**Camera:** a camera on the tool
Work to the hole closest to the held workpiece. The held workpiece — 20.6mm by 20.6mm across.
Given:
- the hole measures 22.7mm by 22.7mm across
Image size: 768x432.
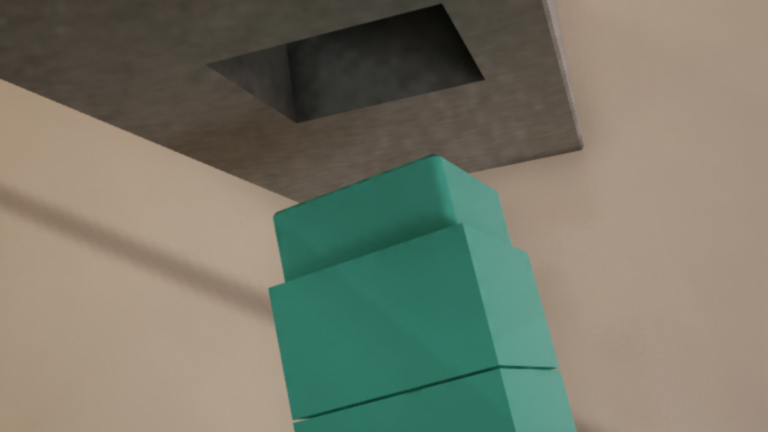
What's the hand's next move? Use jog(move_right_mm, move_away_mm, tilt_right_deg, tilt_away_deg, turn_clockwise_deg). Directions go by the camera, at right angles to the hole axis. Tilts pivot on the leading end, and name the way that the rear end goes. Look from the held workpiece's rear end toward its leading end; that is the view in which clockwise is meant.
jog(-1.3, -5.3, -4, 6, 9)
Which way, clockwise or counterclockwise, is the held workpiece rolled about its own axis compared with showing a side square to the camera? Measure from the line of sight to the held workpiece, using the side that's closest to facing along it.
counterclockwise
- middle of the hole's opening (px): (358, 72)
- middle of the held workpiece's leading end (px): (389, 201)
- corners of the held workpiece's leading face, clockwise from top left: (268, 213), (436, 150), (499, 189), (354, 240)
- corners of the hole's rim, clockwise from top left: (205, 64), (442, 3), (485, 79), (296, 123)
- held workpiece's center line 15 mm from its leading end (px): (422, 340)
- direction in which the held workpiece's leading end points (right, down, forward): [-0.21, -0.94, 0.28]
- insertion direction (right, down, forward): [-0.14, -0.97, 0.18]
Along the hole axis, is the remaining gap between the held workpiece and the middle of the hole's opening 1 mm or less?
no
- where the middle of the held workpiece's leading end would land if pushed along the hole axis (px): (372, 87)
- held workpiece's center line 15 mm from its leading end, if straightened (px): (411, 343)
